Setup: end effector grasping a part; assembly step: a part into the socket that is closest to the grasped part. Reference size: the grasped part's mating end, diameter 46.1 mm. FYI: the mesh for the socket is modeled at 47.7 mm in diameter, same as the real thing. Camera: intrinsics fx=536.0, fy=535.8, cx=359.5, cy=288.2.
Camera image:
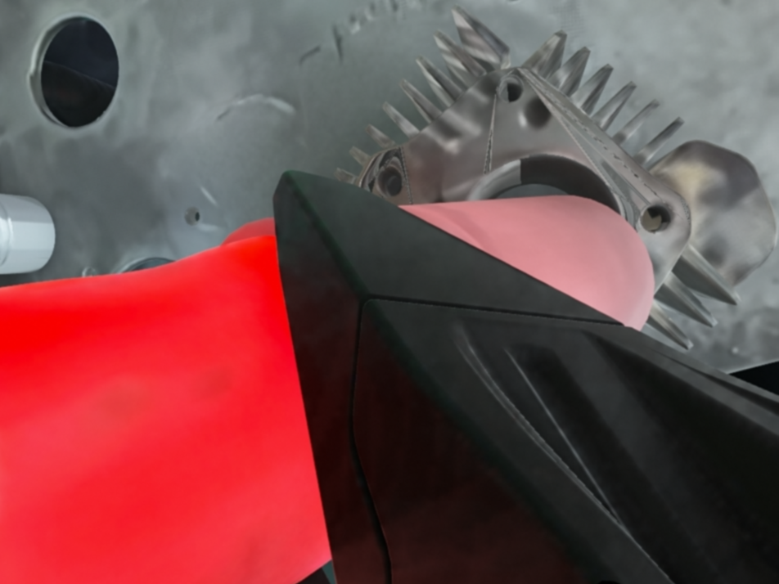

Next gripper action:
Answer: Tilt the part's top 25.1° to the right and 6.3° toward the top of the picture, pivoting on its lower end. Shift the part 6.0 mm to the left and 13.4 mm toward the top of the picture. Then guide it straight in.

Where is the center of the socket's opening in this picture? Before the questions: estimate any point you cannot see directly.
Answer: (535, 234)

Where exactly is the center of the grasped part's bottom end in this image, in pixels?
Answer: (559, 281)

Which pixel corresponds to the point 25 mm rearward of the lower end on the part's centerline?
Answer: (517, 298)

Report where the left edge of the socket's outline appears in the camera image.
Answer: (456, 235)

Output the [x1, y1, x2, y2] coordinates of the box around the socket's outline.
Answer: [457, 157, 621, 310]

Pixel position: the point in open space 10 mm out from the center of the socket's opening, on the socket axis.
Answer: (536, 233)

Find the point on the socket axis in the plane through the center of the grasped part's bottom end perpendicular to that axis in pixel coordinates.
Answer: (537, 232)

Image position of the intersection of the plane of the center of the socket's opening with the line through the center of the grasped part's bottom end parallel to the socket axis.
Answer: (555, 278)

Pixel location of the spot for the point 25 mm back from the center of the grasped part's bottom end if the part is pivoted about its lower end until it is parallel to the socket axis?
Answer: (566, 288)
